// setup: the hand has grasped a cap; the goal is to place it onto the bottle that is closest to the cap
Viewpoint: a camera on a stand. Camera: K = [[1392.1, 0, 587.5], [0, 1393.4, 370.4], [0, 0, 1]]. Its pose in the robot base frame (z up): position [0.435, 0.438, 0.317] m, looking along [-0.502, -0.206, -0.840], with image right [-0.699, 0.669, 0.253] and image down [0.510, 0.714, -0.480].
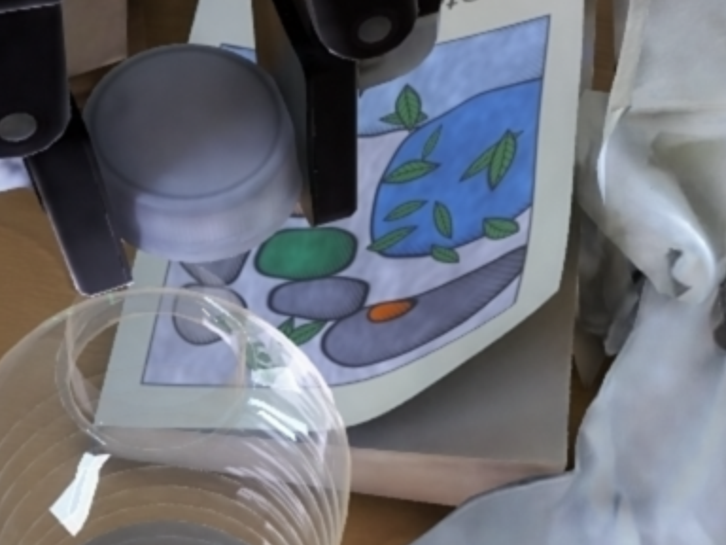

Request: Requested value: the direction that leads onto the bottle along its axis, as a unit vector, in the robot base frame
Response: [0.00, 0.00, -1.00]
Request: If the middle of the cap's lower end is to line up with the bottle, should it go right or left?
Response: Left
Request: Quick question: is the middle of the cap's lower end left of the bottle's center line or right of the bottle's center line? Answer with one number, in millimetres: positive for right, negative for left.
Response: 5.0
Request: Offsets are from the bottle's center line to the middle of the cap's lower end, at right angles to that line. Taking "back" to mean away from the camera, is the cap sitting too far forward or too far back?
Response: too far back
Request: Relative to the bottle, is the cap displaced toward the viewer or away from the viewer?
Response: Away from the viewer
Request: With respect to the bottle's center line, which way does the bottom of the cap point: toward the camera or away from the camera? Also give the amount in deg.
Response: Away, 3 degrees
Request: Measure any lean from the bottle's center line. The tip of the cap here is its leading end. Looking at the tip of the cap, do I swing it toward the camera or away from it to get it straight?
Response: Toward
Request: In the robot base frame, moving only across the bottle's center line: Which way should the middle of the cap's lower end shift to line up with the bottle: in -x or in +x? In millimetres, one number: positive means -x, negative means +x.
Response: -15.0
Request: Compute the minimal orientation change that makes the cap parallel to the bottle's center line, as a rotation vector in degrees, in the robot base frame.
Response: [-2, -7, 0]
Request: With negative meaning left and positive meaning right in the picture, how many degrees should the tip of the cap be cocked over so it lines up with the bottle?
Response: -7°
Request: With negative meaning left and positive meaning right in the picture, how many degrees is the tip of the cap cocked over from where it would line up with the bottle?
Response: 7°
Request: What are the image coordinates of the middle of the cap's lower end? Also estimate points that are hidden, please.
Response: [198, 173]
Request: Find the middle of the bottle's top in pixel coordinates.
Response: [158, 364]
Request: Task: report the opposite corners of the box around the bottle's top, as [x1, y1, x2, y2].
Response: [55, 283, 257, 452]
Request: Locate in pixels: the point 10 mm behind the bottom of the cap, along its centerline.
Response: [190, 130]
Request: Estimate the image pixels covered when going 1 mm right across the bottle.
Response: 7.4
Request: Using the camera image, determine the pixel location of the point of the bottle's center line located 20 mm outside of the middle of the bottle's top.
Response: [157, 290]
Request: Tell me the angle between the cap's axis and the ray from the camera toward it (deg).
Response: 34 degrees
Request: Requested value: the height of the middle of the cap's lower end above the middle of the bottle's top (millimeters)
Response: 20.5 mm
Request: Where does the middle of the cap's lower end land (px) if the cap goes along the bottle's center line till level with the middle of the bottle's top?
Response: [195, 256]
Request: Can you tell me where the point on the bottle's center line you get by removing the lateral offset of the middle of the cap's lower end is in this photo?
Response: [157, 288]
